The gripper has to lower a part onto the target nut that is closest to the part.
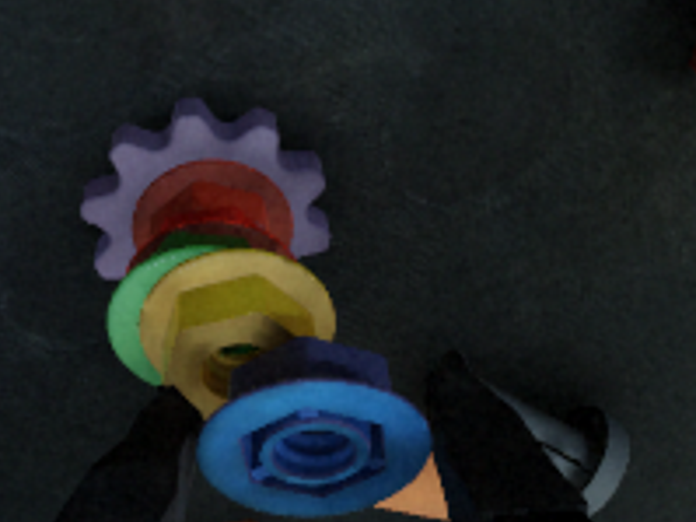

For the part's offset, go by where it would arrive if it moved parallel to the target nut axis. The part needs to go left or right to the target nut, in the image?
Left
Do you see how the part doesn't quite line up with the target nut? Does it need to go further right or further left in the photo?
It needs to go further left.
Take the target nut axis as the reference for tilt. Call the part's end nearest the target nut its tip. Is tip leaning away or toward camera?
toward
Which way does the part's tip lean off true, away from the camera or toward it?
Toward
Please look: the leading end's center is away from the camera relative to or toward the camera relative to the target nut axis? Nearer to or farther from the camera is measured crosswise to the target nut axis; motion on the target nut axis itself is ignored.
toward
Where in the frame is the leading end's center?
(311, 392)
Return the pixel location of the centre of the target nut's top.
(239, 373)
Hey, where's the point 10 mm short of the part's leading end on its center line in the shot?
(313, 443)
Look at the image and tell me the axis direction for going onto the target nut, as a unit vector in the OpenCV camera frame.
[-0.04, -0.44, 0.90]
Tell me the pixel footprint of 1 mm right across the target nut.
6.1
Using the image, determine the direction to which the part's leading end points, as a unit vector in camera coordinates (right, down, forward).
[0.02, -0.54, 0.84]
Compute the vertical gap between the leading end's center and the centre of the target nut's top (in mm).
9.1 mm
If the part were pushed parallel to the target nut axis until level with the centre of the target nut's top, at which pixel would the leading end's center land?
(305, 353)
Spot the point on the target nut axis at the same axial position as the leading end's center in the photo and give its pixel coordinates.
(242, 412)
